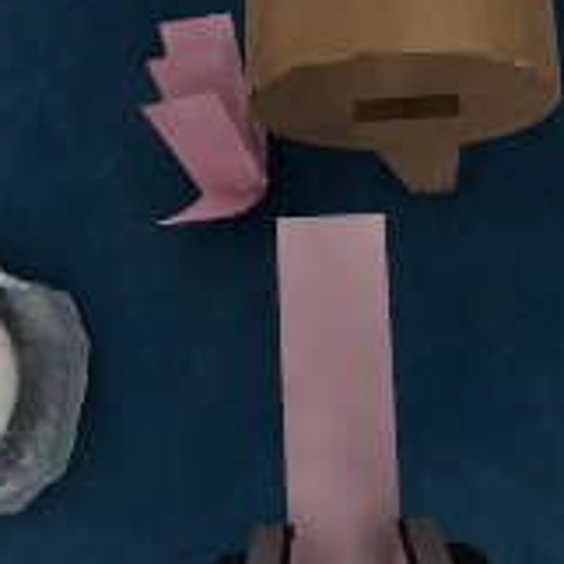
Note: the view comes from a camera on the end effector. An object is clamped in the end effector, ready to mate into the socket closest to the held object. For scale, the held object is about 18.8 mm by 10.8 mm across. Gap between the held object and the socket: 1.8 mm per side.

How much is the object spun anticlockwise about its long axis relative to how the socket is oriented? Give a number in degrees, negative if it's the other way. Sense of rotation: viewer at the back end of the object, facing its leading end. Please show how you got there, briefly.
Across its leading end, its midline runs from (279, 226) to (382, 221)
Matched to the socket, that would run from (280, 228) to (382, 219)
So it's rolled about 10° clockwise
Answer: -10

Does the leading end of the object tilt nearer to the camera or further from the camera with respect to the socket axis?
further

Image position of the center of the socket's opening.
(404, 108)

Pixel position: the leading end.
(330, 223)

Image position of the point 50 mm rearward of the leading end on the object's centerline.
(343, 502)

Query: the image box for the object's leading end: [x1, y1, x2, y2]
[277, 213, 383, 233]

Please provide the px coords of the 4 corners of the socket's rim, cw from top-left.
(343, 102), (458, 93), (461, 115), (354, 123)

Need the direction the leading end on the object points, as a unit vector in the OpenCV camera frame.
[-0.05, -0.98, 0.19]

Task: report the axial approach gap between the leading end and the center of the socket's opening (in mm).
25.7 mm

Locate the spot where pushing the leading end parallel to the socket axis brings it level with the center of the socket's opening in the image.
(327, 90)
